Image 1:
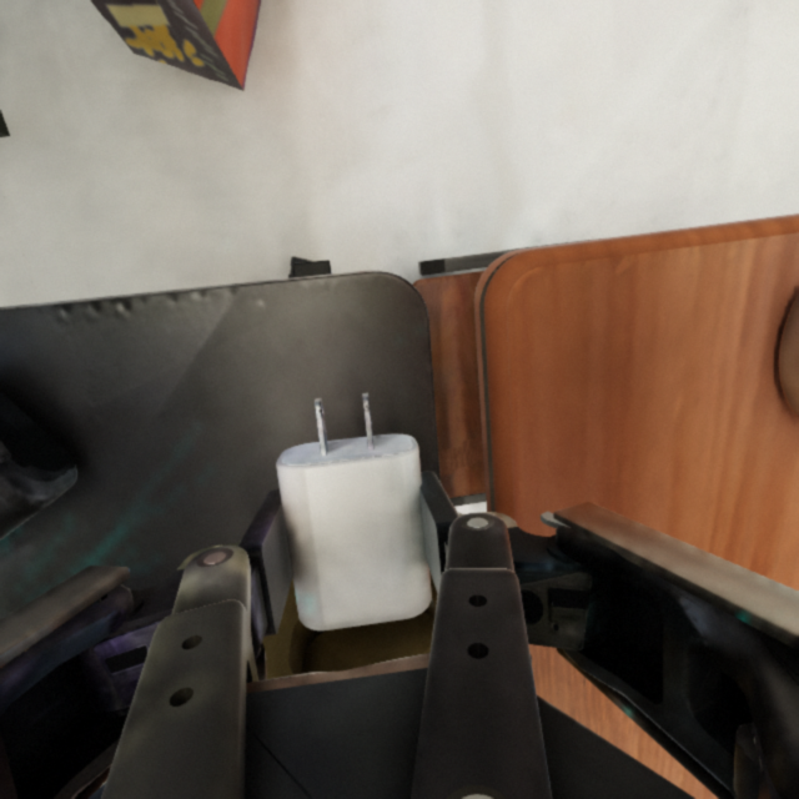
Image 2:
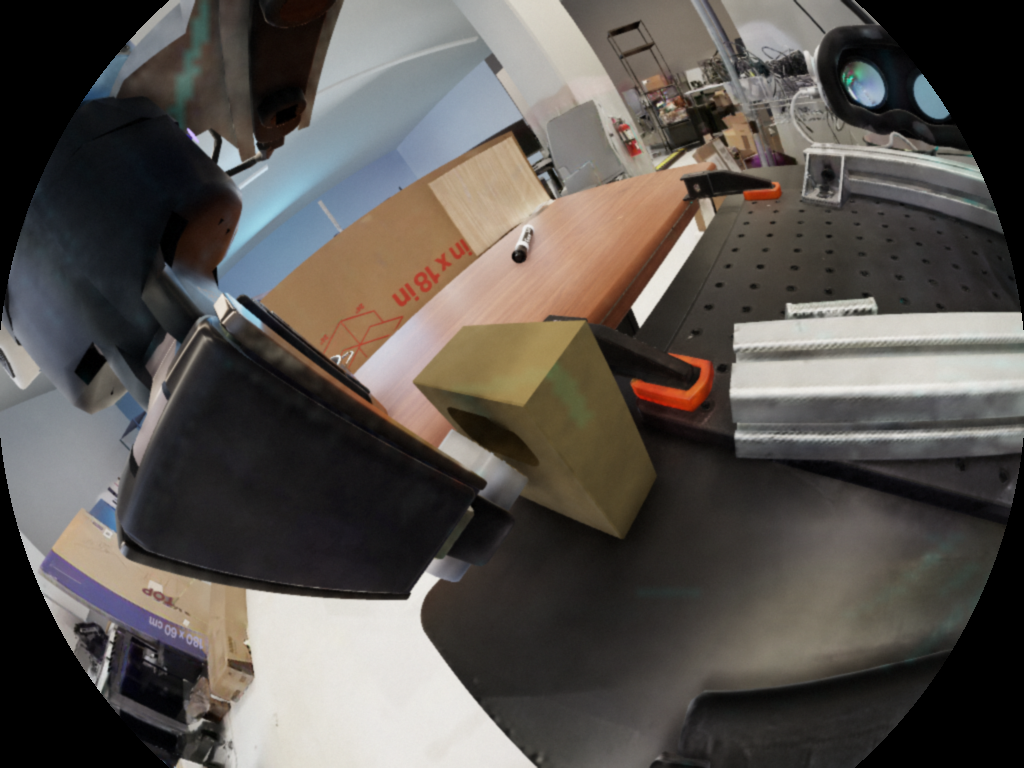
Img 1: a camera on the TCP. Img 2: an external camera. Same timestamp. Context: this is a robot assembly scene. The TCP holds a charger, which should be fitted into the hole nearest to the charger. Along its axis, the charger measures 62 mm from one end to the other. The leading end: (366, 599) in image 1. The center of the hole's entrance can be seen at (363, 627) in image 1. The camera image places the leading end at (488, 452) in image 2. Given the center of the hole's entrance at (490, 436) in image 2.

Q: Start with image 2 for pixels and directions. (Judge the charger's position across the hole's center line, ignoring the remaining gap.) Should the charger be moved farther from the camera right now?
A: No
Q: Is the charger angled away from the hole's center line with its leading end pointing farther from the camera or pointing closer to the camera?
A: closer
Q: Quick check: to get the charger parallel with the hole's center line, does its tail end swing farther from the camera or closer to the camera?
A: closer
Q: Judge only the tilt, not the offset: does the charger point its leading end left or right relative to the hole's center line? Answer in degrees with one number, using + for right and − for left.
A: -2.7
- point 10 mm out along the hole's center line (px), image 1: (355, 600)
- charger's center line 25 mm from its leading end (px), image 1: (356, 521)
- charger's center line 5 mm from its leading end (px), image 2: (481, 463)
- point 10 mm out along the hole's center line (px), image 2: (474, 457)
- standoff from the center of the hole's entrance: 4.3 mm
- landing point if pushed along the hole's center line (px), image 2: (495, 444)
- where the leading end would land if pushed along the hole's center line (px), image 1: (369, 610)
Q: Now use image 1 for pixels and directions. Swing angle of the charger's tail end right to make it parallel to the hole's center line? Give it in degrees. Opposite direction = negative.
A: -8.2
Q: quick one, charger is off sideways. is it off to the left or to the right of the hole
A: to the right
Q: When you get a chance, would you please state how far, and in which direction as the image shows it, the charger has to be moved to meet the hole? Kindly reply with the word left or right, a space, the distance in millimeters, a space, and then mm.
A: left 2.9 mm
